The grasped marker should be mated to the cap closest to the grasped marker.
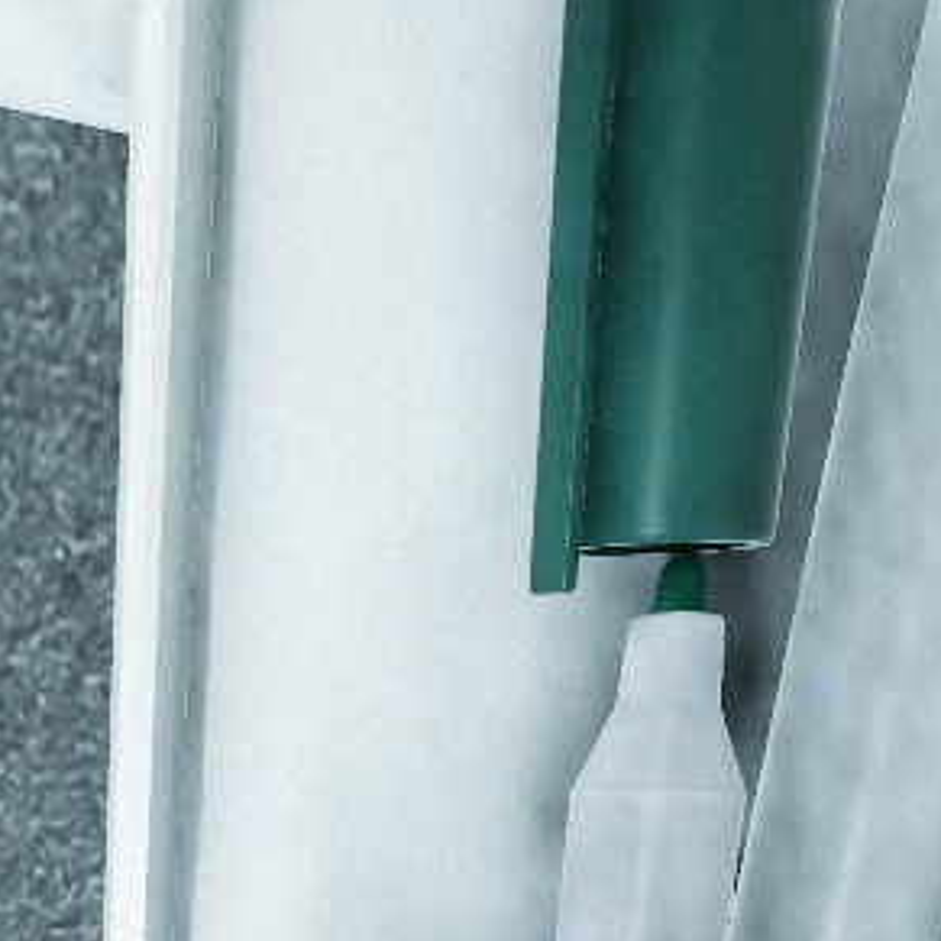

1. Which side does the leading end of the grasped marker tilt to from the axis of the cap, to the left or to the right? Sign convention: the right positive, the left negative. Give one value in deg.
+1
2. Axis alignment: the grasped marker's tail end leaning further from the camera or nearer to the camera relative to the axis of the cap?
nearer
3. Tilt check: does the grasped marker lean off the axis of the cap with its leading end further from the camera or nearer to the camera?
further
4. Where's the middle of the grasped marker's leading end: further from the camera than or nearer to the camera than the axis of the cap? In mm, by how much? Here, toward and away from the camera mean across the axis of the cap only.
Unclear from this view: somewhere between 17 mm nearer and 1 mm further. A closer look or another angle would help.
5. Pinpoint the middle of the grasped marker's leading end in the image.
[684, 555]
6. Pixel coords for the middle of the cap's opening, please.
[657, 548]
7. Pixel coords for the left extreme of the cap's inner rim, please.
[567, 552]
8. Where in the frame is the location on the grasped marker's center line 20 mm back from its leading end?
[650, 848]
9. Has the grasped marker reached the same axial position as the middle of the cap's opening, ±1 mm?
yes
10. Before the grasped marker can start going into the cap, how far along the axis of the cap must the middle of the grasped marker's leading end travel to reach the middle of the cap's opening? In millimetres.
1 mm
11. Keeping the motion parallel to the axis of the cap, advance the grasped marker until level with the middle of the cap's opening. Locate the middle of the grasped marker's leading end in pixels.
[686, 543]
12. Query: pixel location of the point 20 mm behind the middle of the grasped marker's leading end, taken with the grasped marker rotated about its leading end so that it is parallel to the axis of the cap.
[654, 847]
